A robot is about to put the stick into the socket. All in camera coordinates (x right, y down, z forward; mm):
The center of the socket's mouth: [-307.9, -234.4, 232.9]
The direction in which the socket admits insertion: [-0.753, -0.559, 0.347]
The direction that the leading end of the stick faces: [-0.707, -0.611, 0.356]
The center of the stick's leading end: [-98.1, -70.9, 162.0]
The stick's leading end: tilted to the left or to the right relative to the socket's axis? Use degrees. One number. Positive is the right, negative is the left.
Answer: +4
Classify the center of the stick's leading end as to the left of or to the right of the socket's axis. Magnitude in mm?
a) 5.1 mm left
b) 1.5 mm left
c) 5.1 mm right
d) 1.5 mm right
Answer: c
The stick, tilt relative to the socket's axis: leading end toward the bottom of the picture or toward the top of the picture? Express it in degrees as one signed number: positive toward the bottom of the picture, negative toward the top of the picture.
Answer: -1
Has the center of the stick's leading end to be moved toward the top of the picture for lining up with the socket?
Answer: Yes
